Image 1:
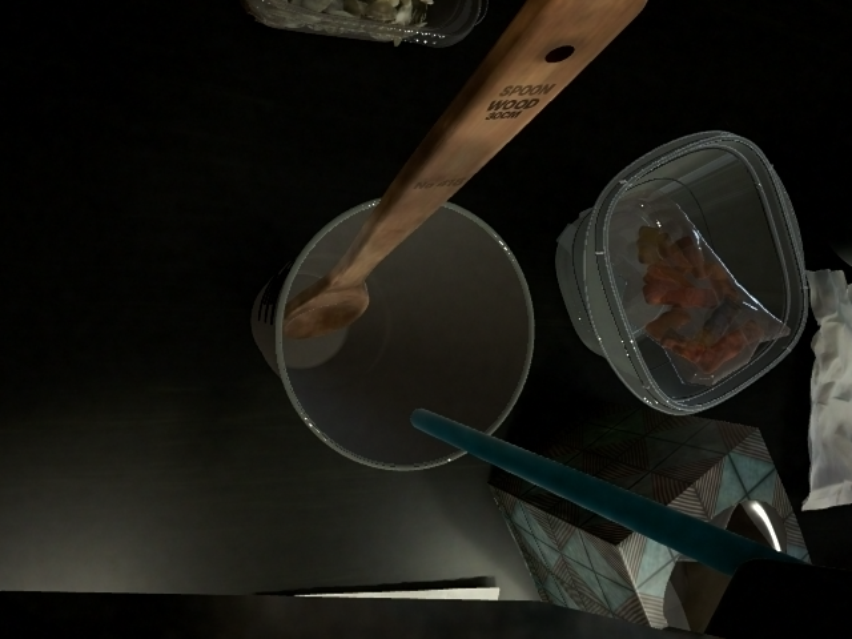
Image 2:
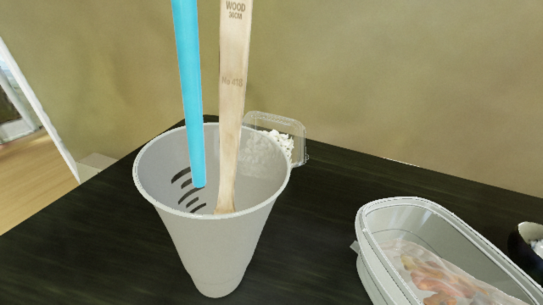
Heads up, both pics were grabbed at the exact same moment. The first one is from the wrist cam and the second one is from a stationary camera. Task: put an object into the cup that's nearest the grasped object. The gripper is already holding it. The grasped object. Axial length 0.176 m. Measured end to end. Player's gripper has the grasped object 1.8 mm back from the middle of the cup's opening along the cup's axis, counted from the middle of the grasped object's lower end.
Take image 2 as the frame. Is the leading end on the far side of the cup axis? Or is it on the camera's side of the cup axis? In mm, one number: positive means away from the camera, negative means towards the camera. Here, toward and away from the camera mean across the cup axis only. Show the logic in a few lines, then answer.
Image 2: leading end at (199, 183), cup at (219, 155)
Image 1: leading end at (418, 417), cup at (416, 333)
Let g be the gap along the axis, d the offset away from image 2's camera, and s the offset to the right in image 2
s ≈ -12.2 mm
In image 2 it looks -15.3 mm out along the axis: 0.79 g + 0.61 d + 0.04 s = -15.3
In image 1 it looks 29.2 mm across the axis (down is positive): -0.84 d - 0.54 s = 29.2
Solving: g = 2.0 mm, d = -26.9 mm
=> -26.9
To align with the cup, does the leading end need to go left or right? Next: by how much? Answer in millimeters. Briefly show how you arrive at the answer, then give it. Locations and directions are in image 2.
Leading end at (199, 183), cup at (219, 155)
Gap along the axis ≈ 1.8 mm
Pushed straight in, it lands at (199, 186)
Its miss has a component of 20.7 px left
Scale that way ≈ 1.7 px/mm
Offset = 20.7 / 1.7 = 12.2 mm
=> right, 12.2 mm
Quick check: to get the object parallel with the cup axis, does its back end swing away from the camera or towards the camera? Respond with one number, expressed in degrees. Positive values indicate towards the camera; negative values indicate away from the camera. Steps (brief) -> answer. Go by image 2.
Leading end at (199, 183)
50 mm back along its center line: (192, 94)
If it were straight, that would be at (191, 94)
The difference has a component of 0.9 px towards the camera
At about 0.92 px/mm, that's 0.9 / 0.92 = 1.0 mm
Its back end leans asin(1.0 / 50) = 1° that way, so its leading end points away from the camera
=> -1
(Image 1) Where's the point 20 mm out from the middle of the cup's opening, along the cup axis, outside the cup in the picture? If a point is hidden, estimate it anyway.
(440, 336)
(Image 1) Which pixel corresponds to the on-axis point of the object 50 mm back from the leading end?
(489, 448)
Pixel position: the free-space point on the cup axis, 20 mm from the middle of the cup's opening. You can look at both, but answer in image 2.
(219, 130)
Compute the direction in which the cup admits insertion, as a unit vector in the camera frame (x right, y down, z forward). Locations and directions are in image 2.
[-0.16, 0.80, 0.57]
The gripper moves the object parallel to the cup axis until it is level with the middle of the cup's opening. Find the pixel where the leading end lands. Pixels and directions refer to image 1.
(416, 417)
